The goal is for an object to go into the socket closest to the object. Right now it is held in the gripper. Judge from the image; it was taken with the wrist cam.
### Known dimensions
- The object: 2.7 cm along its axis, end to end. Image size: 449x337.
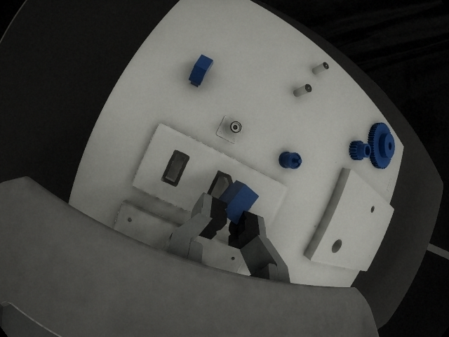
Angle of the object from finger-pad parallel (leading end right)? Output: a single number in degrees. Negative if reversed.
0
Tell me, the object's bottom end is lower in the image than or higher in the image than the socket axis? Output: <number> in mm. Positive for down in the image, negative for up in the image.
3
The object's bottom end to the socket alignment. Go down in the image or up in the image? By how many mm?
3 mm up
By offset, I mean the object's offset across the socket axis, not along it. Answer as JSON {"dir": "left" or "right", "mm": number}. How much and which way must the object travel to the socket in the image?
{"dir": "left", "mm": 3}
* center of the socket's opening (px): (220, 188)
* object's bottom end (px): (228, 195)
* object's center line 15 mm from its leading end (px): (234, 200)
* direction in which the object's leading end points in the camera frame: [-0.25, -0.08, 0.97]
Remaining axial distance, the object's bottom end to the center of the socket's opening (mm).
Unclear from this far: probably 0 to 15 mm. A closer look would settle it.
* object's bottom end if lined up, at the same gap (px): (223, 191)
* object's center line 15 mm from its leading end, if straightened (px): (234, 200)
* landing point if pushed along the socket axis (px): (224, 191)
